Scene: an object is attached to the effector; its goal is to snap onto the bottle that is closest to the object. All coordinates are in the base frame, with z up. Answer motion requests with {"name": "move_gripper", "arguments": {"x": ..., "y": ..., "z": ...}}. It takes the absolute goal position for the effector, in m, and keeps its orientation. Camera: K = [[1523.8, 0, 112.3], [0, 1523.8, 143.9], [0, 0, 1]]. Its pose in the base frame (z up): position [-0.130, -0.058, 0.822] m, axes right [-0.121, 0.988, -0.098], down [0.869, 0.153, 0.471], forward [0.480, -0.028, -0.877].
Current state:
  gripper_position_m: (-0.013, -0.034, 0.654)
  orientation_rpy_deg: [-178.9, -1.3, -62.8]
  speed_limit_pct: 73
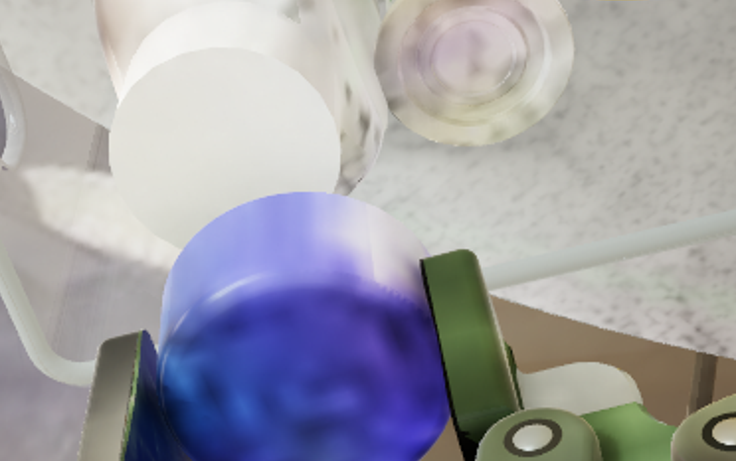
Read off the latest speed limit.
73%
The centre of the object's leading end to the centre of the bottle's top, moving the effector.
{"name": "move_gripper", "arguments": {"x": -0.019, "y": -0.046, "z": 0.625}}
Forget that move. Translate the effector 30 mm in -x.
{"name": "move_gripper", "arguments": {"x": -0.043, "y": -0.034, "z": 0.654}}
